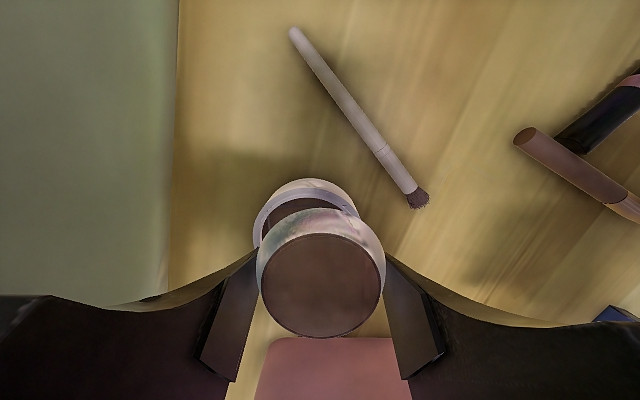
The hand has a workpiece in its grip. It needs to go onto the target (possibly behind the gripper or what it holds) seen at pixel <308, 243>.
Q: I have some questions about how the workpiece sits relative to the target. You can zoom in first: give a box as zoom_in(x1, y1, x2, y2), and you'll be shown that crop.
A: zoom_in(160, 90, 420, 350)
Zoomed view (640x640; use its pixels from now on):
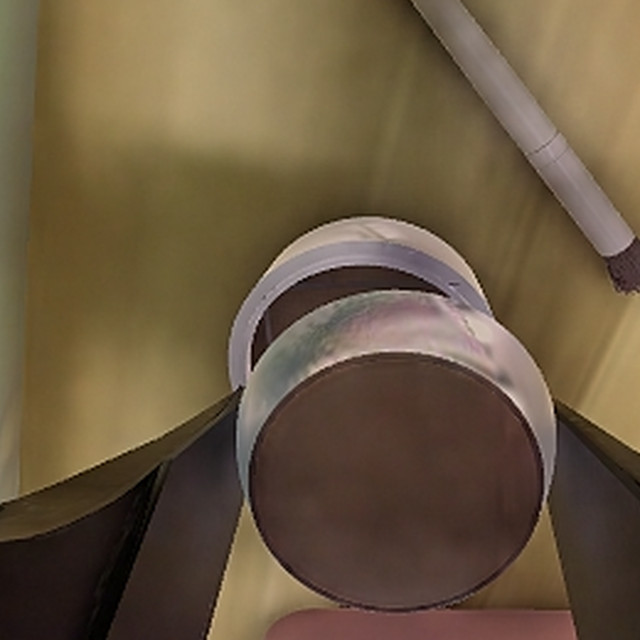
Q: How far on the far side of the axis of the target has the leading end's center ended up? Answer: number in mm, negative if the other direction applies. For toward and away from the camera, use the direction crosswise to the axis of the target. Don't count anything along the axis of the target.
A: 5
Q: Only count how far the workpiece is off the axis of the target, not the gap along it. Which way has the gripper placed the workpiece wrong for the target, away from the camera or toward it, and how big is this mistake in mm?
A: Away from the camera, 5 mm.
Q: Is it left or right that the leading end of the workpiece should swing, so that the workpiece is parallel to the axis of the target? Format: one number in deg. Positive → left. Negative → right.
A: 0
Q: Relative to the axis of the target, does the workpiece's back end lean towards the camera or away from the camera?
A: towards
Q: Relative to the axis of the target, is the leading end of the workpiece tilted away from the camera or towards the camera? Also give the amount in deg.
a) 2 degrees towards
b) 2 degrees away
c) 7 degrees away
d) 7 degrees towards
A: c
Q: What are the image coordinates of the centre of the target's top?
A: (365, 377)
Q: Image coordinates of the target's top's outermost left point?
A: (237, 369)
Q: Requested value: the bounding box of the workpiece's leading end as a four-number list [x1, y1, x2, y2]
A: [236, 291, 555, 576]
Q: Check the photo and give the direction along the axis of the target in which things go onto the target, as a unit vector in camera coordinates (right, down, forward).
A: [0.01, -0.35, 0.94]
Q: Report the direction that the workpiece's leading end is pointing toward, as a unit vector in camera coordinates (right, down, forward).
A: [0.00, -0.23, 0.97]
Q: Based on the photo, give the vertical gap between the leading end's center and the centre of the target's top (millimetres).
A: 20
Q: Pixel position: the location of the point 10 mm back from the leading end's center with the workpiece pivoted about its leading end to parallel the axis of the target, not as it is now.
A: (395, 473)
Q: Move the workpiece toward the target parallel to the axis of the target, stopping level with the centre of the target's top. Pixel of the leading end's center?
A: (396, 395)
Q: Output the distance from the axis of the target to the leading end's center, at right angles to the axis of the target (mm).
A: 10
